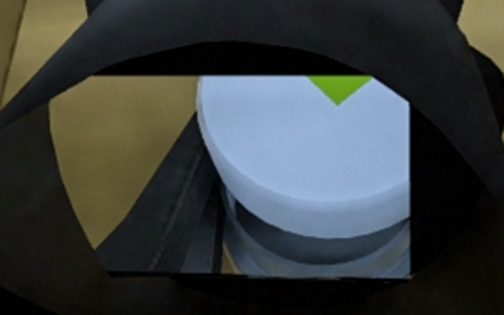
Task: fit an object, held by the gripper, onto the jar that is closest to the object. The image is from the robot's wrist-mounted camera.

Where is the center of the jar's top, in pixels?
[322, 170]

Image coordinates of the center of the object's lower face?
[331, 121]

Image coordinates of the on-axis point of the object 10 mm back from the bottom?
[329, 93]

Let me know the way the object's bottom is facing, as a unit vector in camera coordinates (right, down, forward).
[0.12, 0.48, 0.87]

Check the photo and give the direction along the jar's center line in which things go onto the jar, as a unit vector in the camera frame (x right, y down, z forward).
[0.12, 0.50, 0.86]

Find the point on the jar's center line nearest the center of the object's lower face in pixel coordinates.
[319, 144]

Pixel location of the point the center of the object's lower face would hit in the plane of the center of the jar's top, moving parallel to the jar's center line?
[333, 148]

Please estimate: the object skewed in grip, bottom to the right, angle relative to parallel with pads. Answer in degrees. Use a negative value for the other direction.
0

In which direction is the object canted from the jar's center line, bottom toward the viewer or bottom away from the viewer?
Away

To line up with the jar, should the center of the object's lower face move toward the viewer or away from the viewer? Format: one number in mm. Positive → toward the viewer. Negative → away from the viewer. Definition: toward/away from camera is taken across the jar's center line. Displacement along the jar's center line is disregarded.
4.8

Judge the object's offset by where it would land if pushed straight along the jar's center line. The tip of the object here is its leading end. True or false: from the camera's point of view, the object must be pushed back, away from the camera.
False
